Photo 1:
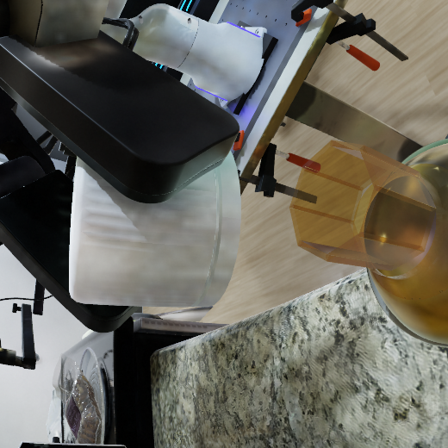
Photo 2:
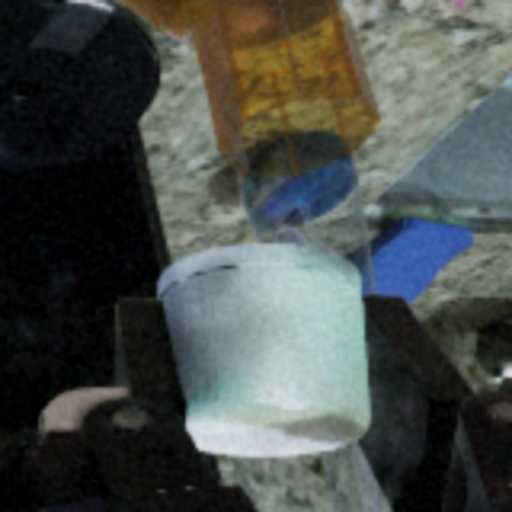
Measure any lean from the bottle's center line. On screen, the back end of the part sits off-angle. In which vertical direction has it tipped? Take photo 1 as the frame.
Down
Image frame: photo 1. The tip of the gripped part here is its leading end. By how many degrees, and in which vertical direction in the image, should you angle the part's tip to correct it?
9° down
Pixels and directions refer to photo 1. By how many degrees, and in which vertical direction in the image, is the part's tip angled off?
9° up
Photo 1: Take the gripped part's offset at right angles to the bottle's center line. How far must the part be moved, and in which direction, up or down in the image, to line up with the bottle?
10.7 mm up
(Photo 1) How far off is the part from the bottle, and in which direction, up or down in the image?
10.7 mm down
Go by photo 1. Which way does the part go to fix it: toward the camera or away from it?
Toward the camera, 5.0 mm.
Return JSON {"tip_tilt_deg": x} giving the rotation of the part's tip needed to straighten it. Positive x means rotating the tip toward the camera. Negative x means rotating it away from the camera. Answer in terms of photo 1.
{"tip_tilt_deg": -5}
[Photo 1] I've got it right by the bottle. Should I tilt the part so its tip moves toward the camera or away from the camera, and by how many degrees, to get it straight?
Tip away from the camera, 5°
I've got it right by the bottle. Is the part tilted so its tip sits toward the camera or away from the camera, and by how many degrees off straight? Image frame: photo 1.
Tip toward the camera, 5°
